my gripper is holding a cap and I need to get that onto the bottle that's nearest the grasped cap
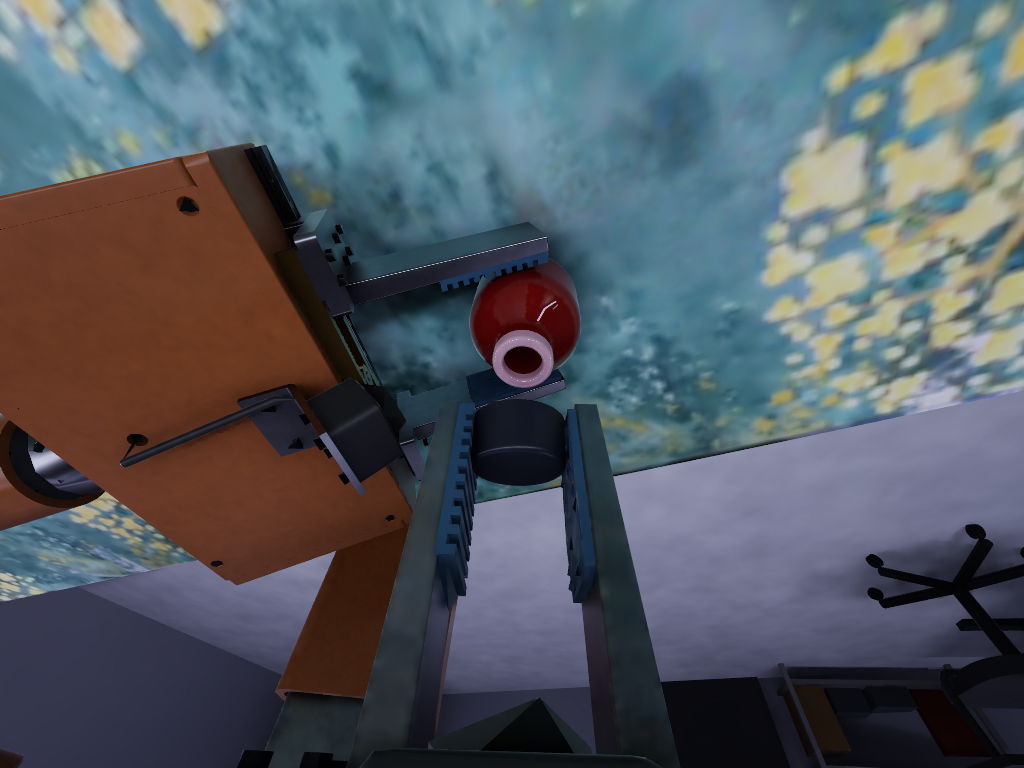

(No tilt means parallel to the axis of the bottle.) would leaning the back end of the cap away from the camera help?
no
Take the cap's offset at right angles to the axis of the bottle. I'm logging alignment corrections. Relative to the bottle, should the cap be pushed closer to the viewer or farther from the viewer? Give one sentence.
It should be pushed farther from the viewer.
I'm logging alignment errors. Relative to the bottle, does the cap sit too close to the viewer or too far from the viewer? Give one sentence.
It sits too close to the viewer.
